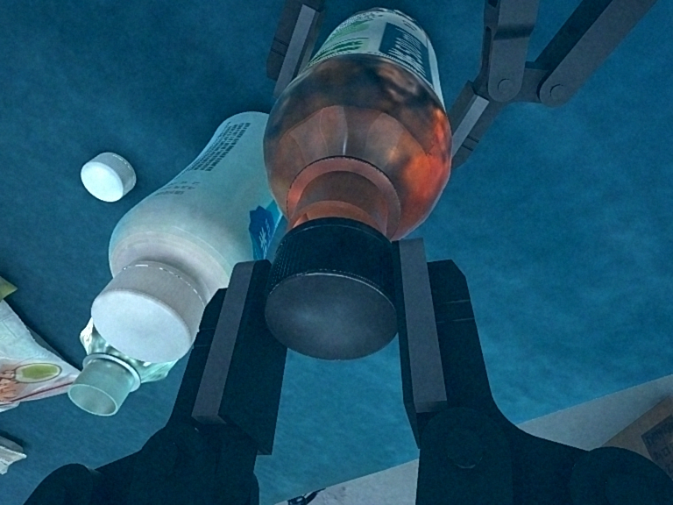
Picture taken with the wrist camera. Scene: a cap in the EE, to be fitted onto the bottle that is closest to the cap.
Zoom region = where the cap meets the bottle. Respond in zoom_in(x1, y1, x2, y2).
zoom_in(230, 160, 410, 340)
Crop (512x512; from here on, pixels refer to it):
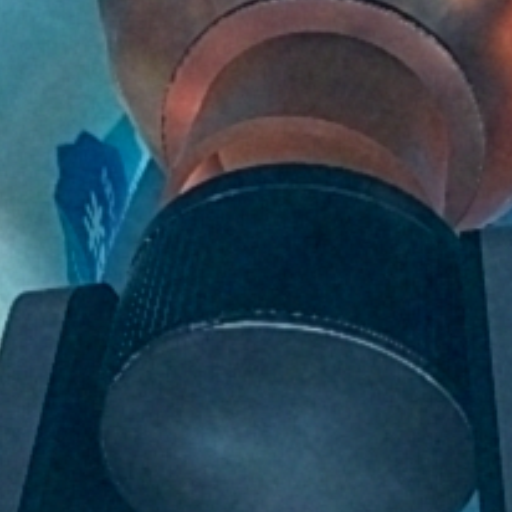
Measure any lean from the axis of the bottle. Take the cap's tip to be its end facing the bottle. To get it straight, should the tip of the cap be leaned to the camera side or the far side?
Lean it 5° to the far side.
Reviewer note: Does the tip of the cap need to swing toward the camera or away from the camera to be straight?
The tip needs to swing 5° away from the camera.
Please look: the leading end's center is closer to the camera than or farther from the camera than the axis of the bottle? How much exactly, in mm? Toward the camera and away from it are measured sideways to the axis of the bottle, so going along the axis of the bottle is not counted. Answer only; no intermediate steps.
1.9 mm farther
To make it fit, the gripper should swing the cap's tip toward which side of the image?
Right
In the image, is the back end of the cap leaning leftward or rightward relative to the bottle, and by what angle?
Rightward, 5°
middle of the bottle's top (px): (297, 242)
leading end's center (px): (303, 303)
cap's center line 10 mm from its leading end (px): (293, 390)
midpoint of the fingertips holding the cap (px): (301, 386)
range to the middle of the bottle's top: 10.5 cm
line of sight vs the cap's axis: 43°
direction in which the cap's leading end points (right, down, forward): [0.07, -0.66, 0.75]
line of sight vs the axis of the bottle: 36°
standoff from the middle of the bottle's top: 5.8 mm
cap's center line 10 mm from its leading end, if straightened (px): (285, 380)
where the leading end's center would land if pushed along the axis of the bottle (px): (312, 263)
